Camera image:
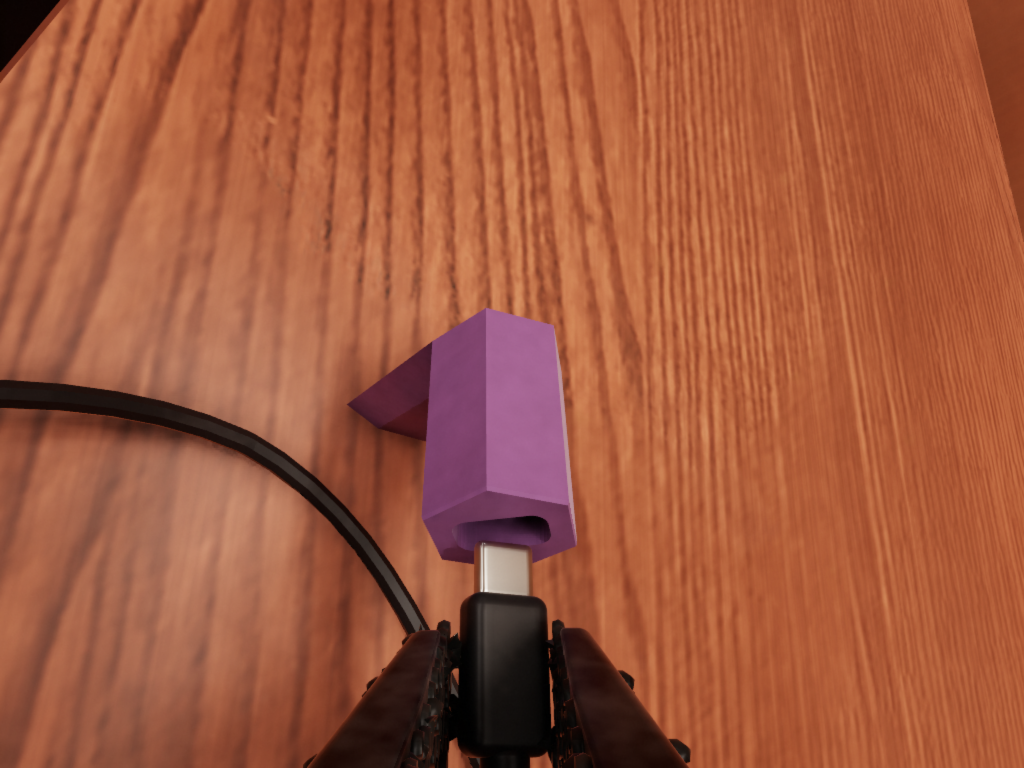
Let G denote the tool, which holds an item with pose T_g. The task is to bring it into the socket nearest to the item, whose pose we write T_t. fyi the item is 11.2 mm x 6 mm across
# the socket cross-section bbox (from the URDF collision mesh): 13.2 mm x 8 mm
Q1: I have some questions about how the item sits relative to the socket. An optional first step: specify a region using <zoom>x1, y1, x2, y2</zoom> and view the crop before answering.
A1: <zoom>340, 388, 720, 768</zoom>
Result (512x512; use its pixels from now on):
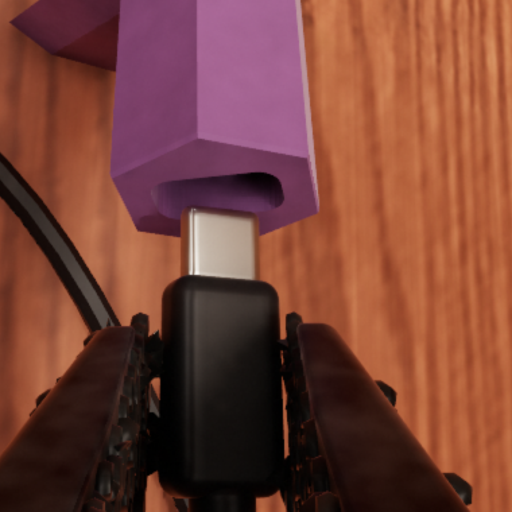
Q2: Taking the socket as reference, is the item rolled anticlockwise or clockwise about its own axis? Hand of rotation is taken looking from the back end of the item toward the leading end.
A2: Clockwise
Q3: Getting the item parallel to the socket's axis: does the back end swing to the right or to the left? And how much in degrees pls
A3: Right, 1°
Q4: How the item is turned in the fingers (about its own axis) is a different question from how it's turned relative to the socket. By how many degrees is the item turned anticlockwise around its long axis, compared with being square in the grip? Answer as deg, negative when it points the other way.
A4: -25
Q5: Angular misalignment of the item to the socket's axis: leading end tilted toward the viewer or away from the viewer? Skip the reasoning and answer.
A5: Toward
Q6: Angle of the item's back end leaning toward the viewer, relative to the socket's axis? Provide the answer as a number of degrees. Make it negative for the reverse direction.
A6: -13
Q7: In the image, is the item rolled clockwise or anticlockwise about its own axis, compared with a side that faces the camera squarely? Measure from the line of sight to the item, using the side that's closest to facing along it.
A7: Clockwise
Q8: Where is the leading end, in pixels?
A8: [220, 209]
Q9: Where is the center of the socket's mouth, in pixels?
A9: [218, 196]
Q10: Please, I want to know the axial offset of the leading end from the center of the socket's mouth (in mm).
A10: 1.4 mm
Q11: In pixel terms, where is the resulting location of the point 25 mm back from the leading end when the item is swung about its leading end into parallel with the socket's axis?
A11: [225, 475]
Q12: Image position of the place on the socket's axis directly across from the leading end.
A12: [218, 209]
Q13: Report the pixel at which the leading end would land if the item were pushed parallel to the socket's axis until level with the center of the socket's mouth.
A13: [220, 196]
